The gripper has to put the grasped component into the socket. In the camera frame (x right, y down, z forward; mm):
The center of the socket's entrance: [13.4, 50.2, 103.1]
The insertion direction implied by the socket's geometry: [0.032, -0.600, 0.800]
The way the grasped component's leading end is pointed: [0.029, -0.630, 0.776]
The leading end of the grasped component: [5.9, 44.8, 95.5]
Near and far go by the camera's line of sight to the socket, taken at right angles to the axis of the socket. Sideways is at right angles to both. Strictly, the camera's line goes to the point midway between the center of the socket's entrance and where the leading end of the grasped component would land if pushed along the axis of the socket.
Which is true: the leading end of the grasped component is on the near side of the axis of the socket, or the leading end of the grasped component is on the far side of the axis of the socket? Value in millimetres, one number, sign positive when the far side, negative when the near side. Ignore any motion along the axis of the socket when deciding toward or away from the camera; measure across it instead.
-9.5
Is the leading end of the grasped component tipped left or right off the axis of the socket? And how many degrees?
0.0°
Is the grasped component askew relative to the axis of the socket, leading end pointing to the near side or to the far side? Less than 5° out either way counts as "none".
none
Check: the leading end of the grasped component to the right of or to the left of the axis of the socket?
Left
